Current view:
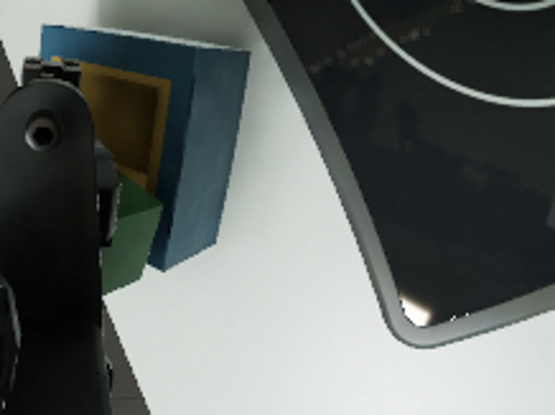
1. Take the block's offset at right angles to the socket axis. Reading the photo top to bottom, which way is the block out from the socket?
Toward the bottom
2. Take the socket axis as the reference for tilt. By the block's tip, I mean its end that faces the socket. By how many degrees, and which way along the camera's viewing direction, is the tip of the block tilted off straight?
8° toward the camera
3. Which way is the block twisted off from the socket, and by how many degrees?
Clockwise, 11°
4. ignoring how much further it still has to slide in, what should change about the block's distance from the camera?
make it farther
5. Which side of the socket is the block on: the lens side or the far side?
the lens side
